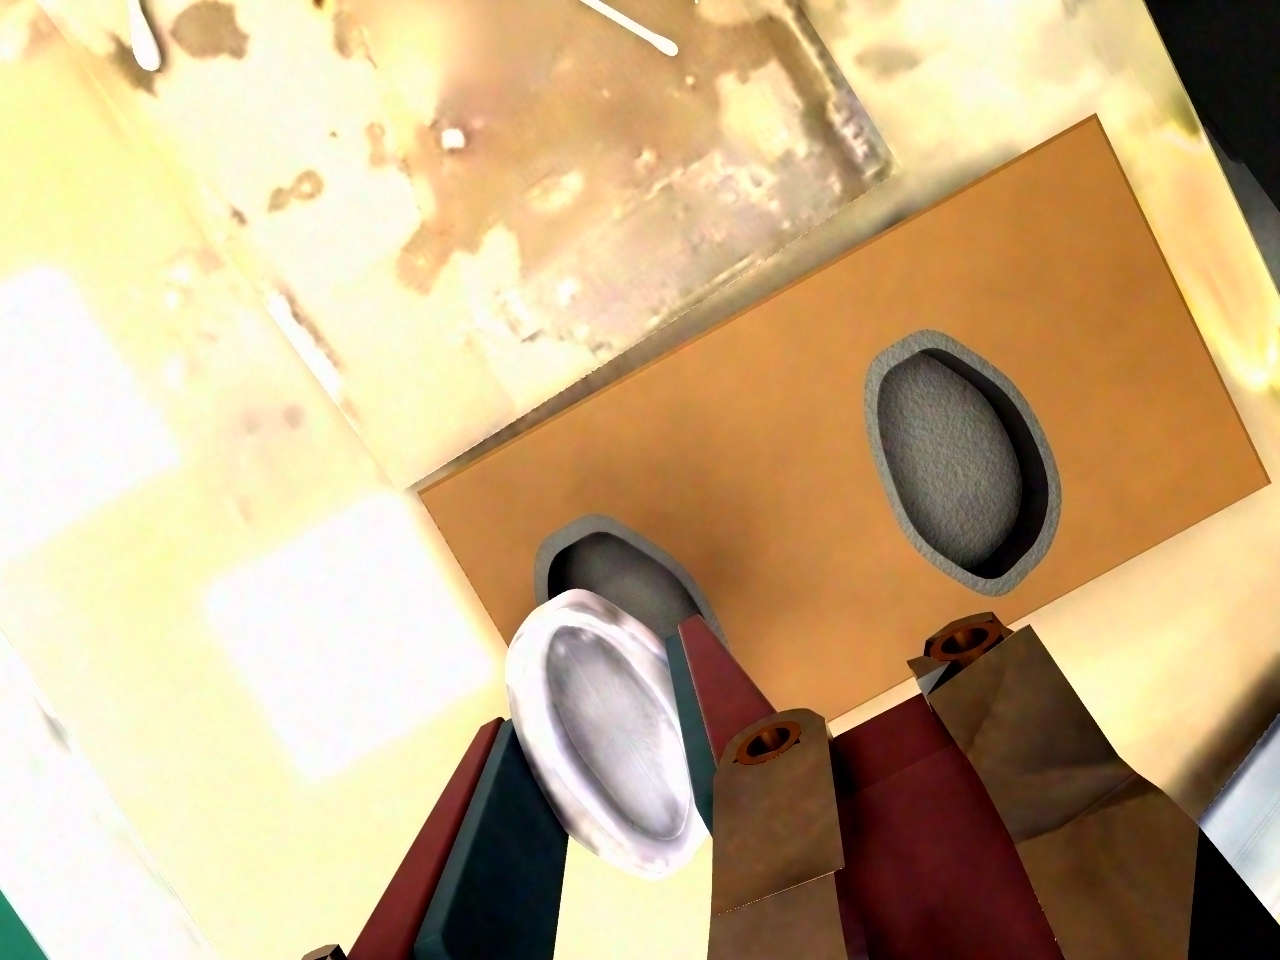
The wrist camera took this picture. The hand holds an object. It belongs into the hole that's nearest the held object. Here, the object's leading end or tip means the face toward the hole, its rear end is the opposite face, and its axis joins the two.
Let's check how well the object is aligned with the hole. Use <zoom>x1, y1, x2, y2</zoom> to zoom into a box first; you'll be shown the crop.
<zoom>470, 450, 930, 910</zoom>
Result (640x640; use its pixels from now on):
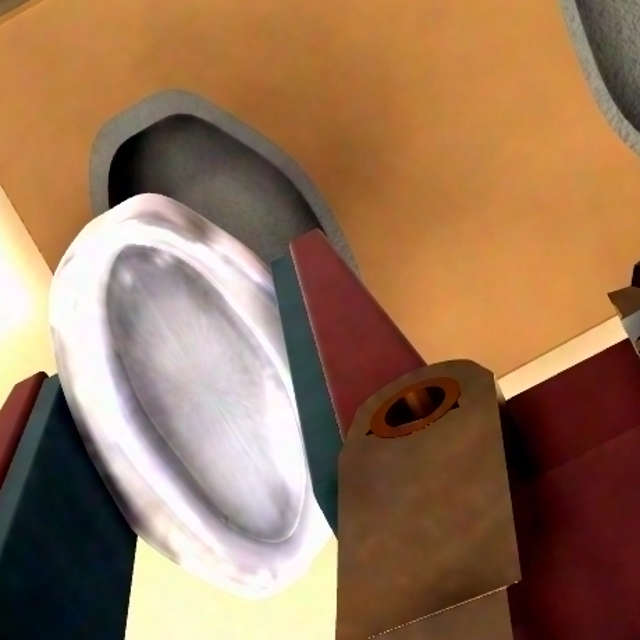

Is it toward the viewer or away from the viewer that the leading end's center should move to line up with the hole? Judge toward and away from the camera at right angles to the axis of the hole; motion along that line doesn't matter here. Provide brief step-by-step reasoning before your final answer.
Leading end at (205, 364), hole at (230, 269)
Gap along the axis ≈ 22.7 mm
Pushed straight in, it lands at (206, 306)
Its miss has a component of 36.4 px away from the viewer
Scale that way ≈ 6.61 px/mm
Offset = 36.4 / 6.61 = 5.5 mm
Final answer: toward

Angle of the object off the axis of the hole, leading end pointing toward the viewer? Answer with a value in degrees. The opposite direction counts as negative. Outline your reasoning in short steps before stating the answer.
Leading end at (205, 364)
10 mm back along its center line: (205, 394)
If it were straight, that would be at (205, 397)
The difference has a component of 2.5 px toward the viewer
At about 8.15 px/mm, that's 2.5 / 8.15 = 0.3 mm
Its rear end leans asin(0.3 / 10) = 2° that way, so its leading end points away from the viewer
Final answer: -2
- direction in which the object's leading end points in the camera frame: [-0.02, -0.06, 1.00]
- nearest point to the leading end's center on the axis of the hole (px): (233, 322)
